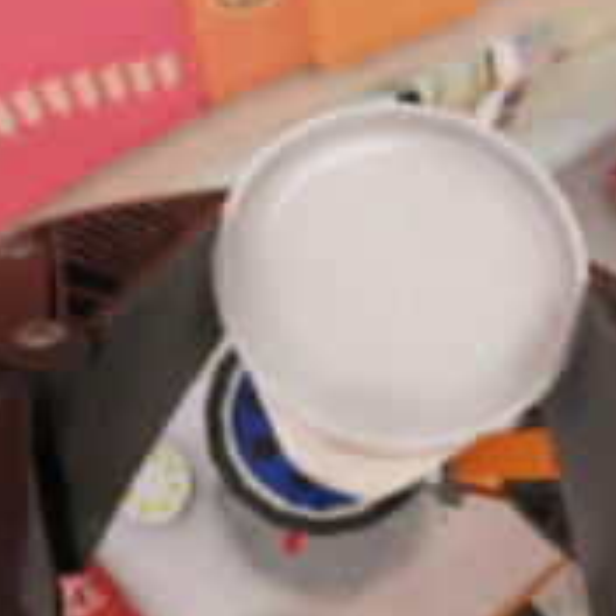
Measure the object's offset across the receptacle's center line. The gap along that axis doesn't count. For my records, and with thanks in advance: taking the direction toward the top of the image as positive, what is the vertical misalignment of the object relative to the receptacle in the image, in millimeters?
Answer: +3.9 mm
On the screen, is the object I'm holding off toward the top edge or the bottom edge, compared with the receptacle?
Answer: top
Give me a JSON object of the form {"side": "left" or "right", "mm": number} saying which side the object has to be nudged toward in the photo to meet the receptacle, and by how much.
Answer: {"side": "left", "mm": 13.0}
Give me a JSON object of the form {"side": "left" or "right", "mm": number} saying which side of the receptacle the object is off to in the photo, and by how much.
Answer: {"side": "right", "mm": 13.0}
